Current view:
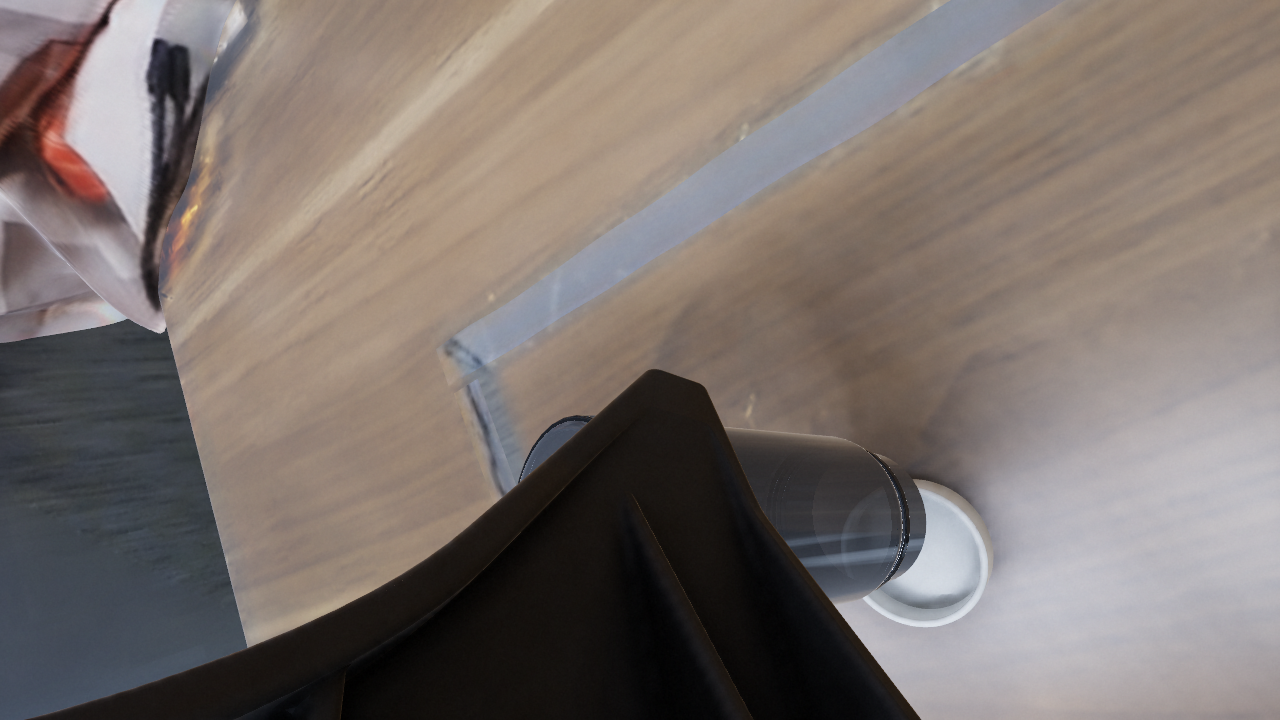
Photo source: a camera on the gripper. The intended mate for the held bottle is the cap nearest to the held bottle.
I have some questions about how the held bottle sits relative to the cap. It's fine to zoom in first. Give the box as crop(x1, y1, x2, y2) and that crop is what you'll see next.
crop(750, 290, 1150, 690)
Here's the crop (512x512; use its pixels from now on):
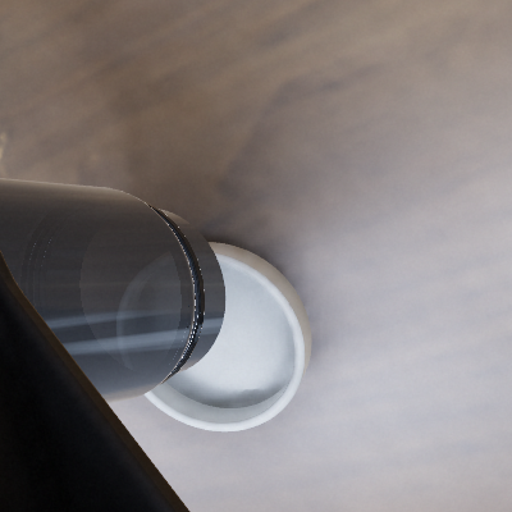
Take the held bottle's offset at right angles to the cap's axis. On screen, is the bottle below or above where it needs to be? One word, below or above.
above
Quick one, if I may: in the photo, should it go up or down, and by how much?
Down, 13.1 mm
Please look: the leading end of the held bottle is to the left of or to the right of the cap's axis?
Left
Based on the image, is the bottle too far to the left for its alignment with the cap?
Yes
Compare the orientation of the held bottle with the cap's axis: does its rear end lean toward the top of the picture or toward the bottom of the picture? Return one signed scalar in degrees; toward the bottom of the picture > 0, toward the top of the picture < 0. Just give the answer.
-8.6
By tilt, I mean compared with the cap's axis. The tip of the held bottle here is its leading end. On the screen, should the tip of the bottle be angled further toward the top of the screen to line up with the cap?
Yes
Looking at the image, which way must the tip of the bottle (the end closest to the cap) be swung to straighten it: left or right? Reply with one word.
left
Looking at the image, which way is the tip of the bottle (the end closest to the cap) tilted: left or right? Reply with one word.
right
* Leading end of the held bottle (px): x=147, y=290
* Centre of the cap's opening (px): x=204, y=341
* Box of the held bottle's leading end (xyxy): [79, 207, 225, 375]
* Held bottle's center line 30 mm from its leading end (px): x=44, y=293
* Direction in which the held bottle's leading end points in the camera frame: [0.76, 0.12, 0.64]
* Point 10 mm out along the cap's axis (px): x=192, y=355
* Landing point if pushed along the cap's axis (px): x=171, y=271
